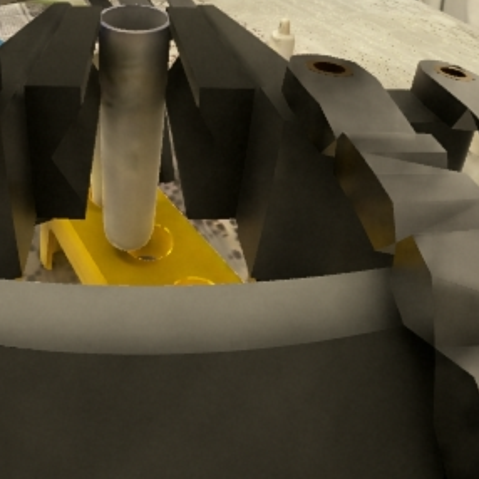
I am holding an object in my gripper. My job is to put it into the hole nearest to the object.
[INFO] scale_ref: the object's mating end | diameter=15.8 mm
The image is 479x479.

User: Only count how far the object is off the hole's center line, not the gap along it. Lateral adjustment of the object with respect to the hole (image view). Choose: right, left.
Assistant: Right
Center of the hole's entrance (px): (148, 240)

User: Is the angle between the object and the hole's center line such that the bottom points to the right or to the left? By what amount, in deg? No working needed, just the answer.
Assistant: Left, 1°

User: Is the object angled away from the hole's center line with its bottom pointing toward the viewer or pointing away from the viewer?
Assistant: Away

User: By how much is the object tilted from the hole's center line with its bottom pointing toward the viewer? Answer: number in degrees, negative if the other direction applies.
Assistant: -3
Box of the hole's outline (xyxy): [124, 223, 172, 259]
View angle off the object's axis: 39°
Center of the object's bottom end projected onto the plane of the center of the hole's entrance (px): (128, 240)
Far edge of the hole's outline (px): (148, 223)
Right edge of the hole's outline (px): (172, 241)
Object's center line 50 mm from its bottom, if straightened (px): (130, 106)
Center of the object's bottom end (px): (128, 237)
